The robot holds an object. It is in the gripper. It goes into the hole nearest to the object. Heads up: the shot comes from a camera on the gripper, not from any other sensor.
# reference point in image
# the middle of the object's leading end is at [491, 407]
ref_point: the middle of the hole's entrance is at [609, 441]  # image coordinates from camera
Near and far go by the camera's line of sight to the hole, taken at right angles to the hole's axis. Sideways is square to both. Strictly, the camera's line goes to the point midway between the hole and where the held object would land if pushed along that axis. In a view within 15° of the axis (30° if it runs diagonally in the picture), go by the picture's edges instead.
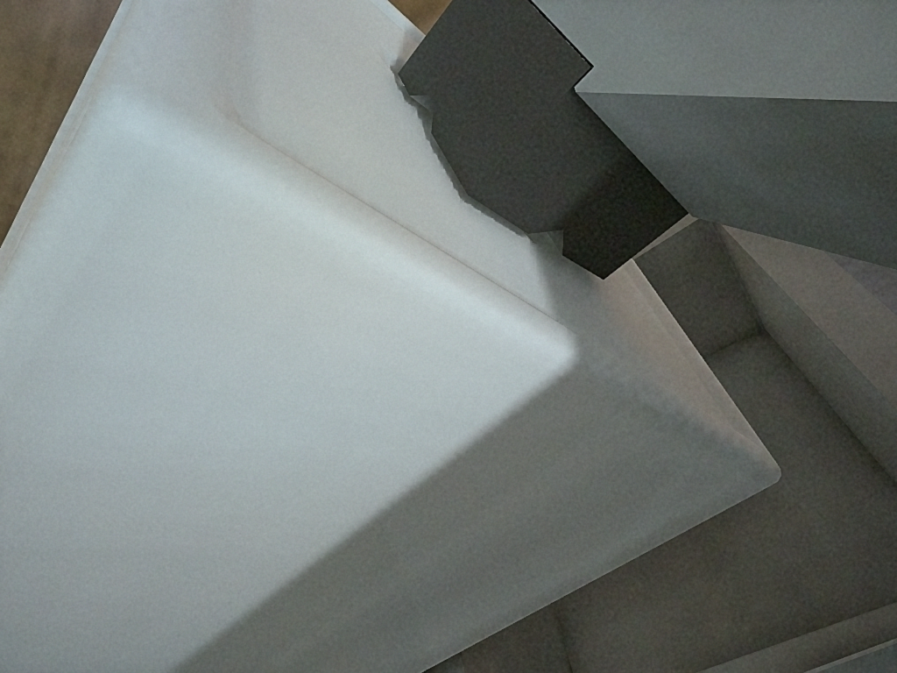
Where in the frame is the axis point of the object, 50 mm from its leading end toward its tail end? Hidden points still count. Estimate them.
[77, 241]

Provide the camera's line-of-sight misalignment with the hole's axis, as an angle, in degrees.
34.6°

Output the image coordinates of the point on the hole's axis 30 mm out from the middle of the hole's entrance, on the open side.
[484, 316]

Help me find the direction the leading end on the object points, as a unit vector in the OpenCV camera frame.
[0.70, 0.34, 0.62]

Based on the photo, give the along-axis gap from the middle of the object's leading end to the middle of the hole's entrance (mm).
11 mm

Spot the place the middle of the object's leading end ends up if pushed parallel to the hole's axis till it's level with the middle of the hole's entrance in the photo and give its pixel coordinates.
[534, 443]

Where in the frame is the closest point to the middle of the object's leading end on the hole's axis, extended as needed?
[569, 401]

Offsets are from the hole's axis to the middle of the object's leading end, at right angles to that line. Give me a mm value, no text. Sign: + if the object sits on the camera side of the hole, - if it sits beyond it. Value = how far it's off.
-9

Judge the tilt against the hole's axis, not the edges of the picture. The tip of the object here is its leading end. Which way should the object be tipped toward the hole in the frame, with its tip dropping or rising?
dropping

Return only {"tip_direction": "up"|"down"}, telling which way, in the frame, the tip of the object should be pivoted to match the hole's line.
{"tip_direction": "down"}

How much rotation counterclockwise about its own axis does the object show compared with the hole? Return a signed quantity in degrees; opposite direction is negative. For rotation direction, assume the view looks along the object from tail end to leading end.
0.3
